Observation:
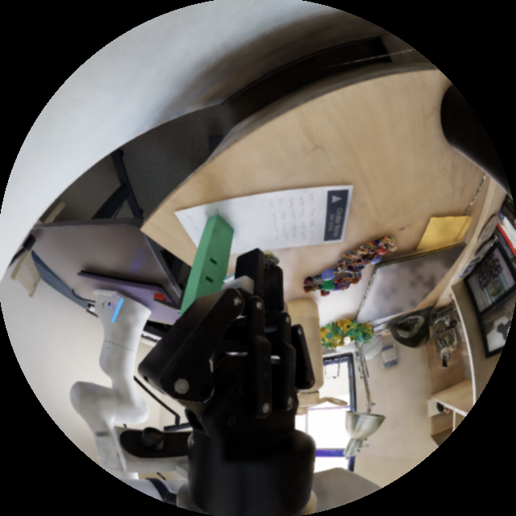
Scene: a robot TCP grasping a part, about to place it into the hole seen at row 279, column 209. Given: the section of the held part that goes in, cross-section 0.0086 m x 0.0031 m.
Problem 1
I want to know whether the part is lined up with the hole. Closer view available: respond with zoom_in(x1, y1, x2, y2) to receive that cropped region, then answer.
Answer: zoom_in(180, 220, 280, 320)
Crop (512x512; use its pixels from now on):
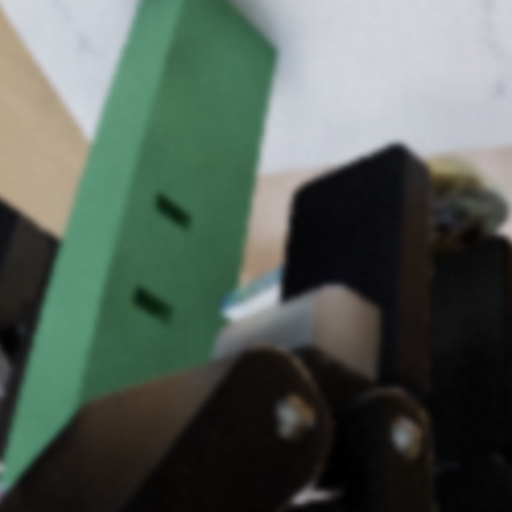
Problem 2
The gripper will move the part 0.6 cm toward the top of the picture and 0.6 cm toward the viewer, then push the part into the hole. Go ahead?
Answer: No. Swing the part's tail end 6.4° toward the bottom of the picture, pivoting on its leading end. Roll it 9.9° clockwise, as seen from its tail end. Then make that move, and guide it straight in.
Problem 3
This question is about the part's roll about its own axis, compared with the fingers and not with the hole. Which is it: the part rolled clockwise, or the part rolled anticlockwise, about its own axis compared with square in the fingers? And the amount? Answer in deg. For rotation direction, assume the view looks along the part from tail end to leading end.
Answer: Hard to tell from this view: somewhere between 1.0° anticlockwise and 31.0° anticlockwise. I'd look again from closer, or from another side.
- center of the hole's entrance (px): (153, 305)
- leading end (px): (236, 312)
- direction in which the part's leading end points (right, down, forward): [-0.80, 0.42, 0.43]
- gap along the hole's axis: 1.3 cm
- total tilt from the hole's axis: 6.5°
